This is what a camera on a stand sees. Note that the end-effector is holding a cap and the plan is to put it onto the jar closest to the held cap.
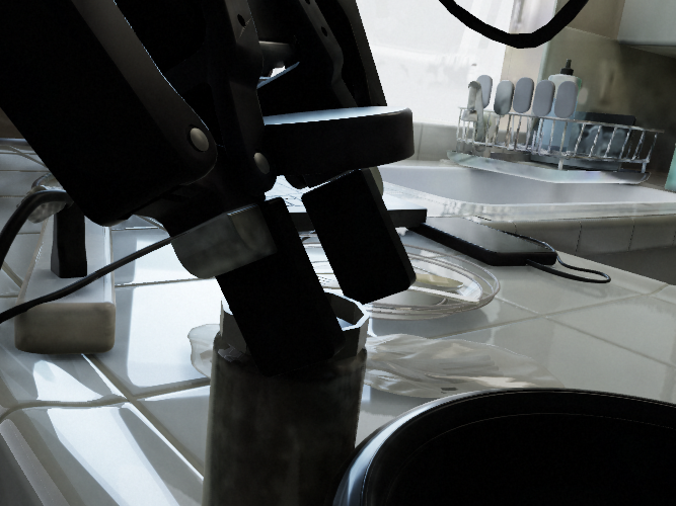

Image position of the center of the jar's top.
[295, 306]
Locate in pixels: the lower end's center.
[323, 160]
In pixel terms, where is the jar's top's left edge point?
[221, 298]
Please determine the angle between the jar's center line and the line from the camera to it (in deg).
71
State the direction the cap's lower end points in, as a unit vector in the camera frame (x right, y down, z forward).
[0.09, 0.95, 0.28]
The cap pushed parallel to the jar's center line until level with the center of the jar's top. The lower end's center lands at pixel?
[307, 307]
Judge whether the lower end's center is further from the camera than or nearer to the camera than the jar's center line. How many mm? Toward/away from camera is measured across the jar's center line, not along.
0.2 mm further
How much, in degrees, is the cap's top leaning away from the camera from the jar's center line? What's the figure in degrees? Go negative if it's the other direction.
-1
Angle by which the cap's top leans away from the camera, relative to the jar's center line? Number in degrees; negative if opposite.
-1
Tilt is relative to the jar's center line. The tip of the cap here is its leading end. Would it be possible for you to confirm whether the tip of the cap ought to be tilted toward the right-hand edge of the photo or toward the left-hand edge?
It ought to be tilted toward the left-hand edge.
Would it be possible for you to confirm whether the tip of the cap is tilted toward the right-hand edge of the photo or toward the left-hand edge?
It is tilted toward the right-hand edge.
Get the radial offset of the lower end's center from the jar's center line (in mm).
3.1
